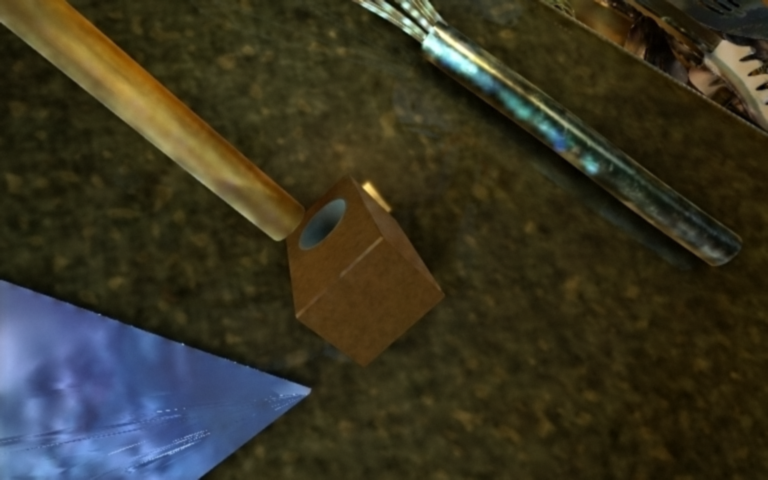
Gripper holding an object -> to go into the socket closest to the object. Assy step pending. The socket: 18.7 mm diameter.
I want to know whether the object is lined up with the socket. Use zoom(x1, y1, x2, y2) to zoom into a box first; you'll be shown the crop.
zoom(180, 80, 430, 330)
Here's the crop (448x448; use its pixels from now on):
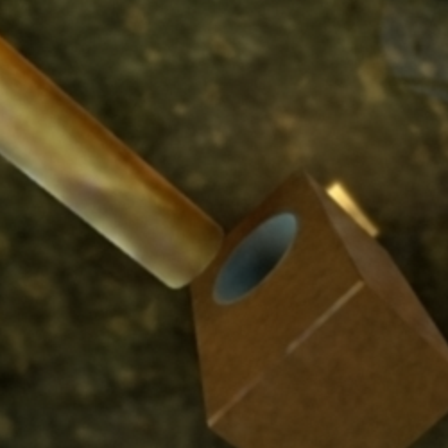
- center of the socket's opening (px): x=255, y=256
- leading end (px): x=201, y=261
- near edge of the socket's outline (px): x=272, y=270
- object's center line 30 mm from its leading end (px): x=54, y=140
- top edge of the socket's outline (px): x=292, y=214
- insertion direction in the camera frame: [0.64, 0.61, 0.47]
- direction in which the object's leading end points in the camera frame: [0.64, 0.59, 0.49]
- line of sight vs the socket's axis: 69°
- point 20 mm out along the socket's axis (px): x=164, y=176
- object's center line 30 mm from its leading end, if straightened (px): x=55, y=138
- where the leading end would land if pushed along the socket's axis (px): x=222, y=279
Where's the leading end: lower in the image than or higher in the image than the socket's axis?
lower
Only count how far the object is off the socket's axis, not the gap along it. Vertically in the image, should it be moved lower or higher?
Higher
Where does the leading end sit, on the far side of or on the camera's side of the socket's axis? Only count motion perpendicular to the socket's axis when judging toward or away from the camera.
far side
